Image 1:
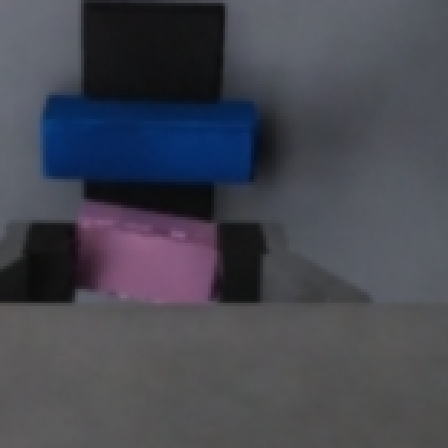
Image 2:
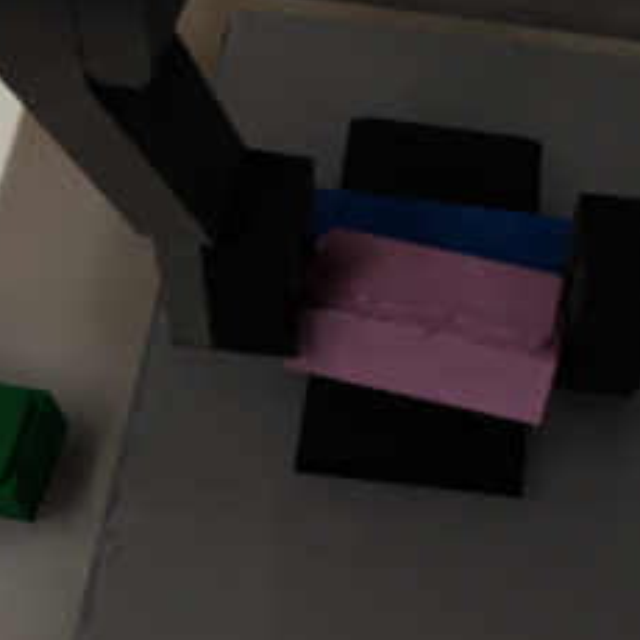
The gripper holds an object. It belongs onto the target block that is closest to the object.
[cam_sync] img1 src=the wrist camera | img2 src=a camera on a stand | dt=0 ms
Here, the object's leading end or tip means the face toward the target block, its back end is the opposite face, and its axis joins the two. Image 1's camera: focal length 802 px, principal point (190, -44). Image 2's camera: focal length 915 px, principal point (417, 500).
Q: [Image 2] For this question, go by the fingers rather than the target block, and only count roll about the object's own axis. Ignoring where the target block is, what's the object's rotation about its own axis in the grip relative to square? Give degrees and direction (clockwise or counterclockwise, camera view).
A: 10° clockwise

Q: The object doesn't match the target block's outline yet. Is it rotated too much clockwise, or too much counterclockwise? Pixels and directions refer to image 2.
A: It's rotated too much clockwise.

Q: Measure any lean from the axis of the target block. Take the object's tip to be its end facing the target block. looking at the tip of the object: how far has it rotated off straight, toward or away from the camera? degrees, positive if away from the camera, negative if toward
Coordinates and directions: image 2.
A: -20°

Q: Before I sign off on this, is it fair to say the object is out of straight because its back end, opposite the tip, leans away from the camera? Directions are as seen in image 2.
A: Yes

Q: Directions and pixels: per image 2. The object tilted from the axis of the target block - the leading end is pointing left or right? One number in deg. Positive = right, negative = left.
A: 0

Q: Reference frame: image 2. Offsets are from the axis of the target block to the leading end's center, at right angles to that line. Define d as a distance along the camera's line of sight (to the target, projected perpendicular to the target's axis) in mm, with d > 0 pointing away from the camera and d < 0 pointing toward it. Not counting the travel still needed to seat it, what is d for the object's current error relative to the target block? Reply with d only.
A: -21.4

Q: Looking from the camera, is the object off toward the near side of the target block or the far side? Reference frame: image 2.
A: Near side
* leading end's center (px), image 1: (146, 246)
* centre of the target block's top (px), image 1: (149, 156)
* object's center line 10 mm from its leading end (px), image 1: (145, 264)
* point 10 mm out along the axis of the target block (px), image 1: (148, 185)
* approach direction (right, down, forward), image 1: [-0.02, -0.37, 0.93]
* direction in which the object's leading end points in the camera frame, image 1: [-0.04, -0.03, 1.00]
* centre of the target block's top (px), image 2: (436, 240)
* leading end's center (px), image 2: (424, 356)
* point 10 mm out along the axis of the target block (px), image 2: (443, 191)
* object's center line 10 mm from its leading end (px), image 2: (434, 290)
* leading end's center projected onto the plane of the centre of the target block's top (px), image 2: (422, 372)
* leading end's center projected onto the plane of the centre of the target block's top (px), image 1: (147, 234)

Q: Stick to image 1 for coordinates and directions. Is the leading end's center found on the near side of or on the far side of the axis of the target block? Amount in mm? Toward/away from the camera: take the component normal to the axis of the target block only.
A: far side, 21.4 mm

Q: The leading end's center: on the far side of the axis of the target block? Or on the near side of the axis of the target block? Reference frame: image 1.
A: far side
